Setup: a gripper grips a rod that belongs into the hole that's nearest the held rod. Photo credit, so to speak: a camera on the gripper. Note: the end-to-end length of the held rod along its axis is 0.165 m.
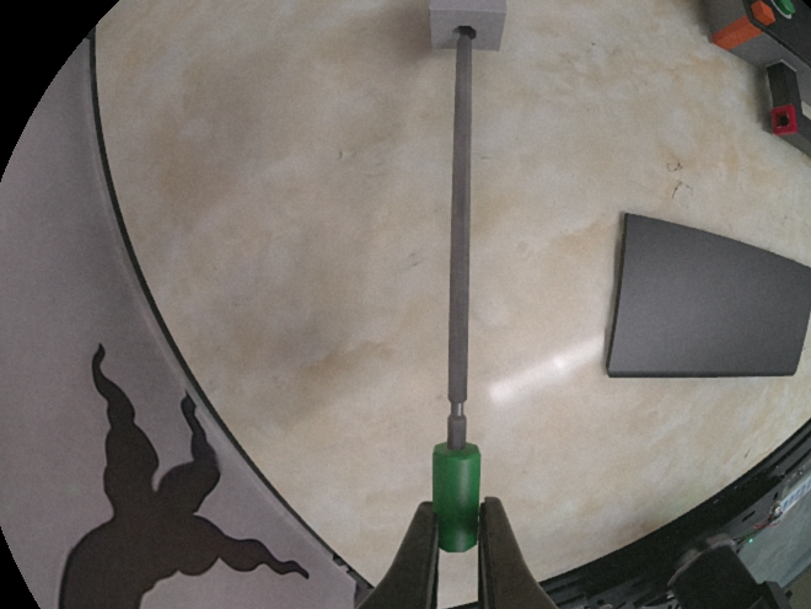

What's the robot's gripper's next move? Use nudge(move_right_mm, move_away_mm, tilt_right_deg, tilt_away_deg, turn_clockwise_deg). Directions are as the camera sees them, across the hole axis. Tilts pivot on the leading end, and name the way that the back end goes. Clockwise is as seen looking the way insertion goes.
nudge(-0.1, 1.8, 0, 1, 0)
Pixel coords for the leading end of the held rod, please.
[464, 36]
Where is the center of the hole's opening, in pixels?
[464, 33]
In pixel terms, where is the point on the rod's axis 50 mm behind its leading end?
[462, 148]
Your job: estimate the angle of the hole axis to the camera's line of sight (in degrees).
41°
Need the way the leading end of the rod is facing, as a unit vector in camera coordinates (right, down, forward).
[0.02, -1.00, -0.08]
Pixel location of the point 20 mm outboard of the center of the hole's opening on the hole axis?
[463, 70]
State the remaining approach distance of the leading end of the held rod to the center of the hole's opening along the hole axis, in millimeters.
3.6 mm
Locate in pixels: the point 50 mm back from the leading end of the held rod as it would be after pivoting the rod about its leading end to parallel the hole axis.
[461, 149]
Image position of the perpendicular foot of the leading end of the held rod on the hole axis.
[464, 39]
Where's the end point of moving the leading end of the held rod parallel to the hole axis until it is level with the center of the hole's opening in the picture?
[464, 30]
